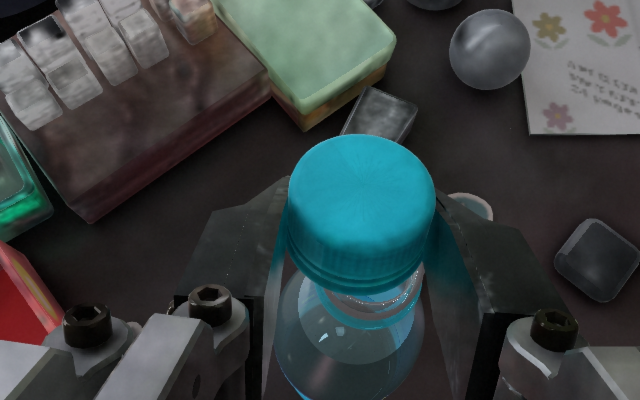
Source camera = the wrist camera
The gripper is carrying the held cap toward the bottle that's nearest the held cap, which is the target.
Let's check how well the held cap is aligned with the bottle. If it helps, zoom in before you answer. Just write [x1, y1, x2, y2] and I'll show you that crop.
[260, 90, 500, 330]
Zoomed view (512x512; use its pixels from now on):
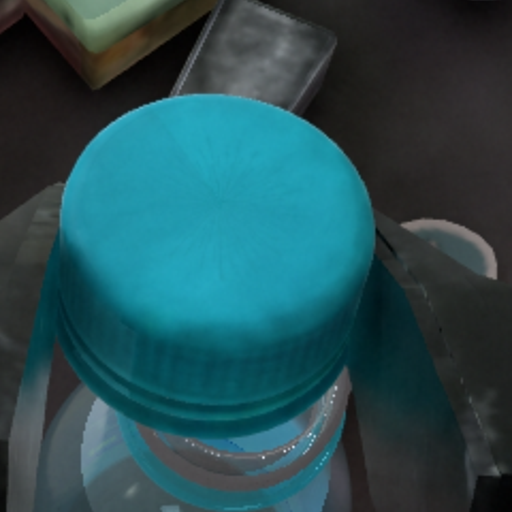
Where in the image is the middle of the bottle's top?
[242, 362]
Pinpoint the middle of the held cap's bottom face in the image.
[203, 301]
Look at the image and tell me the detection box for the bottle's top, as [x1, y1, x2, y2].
[138, 264, 346, 467]
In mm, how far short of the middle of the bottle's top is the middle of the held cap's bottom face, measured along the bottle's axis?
14 mm
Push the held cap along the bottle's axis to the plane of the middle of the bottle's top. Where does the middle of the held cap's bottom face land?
[195, 336]
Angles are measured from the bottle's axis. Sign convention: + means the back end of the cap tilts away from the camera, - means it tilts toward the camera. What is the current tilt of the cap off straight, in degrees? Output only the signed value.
+14
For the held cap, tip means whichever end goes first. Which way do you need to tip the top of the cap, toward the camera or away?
toward
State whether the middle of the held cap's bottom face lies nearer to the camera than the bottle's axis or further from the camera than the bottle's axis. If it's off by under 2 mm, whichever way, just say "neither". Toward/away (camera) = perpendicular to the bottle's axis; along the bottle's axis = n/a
neither
